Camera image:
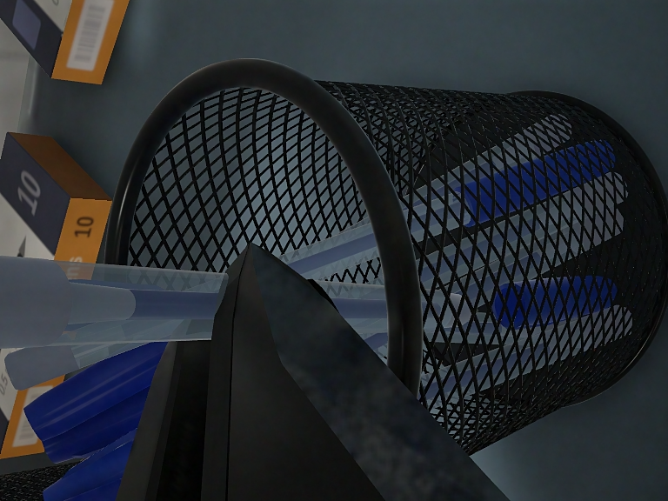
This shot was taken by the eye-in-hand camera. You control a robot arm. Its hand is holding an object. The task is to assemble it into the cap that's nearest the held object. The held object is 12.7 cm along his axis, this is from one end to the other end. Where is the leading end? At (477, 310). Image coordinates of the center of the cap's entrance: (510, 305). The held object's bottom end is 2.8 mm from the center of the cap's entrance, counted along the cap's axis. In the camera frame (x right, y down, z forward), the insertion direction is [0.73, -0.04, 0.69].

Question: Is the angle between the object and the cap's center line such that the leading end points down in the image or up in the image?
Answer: down
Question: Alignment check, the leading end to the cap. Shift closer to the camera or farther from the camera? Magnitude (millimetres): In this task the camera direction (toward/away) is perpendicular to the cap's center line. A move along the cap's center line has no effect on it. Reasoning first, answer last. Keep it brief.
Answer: Leading end at (477, 310), cap at (510, 305)
Gap along the axis ≈ 2.8 mm
Pushed straight in, it lands at (485, 309)
Its miss has a component of 25.2 px farther from the camera
Scale that way ≈ 3.95 px/mm
Offset = 25.2 / 3.95 = 6.4 mm
Answer: 6.4 mm closer
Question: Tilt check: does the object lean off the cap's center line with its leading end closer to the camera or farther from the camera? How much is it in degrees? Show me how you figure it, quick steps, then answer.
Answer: If it were straight, the object would be seen about 37° from end-on
It's seen about 18° from end-on
Its rear end leans 37 - 18 = 19° closer to the camera, so its leading end points farther from the camera
Answer: 19° farther
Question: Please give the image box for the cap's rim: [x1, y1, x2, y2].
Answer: [494, 287, 525, 323]
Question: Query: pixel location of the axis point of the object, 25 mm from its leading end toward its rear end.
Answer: (433, 309)
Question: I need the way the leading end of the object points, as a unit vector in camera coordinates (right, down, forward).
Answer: [0.48, 0.07, 0.88]
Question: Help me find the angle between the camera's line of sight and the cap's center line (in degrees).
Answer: 35
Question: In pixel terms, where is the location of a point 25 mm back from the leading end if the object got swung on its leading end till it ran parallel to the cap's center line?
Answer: (397, 322)
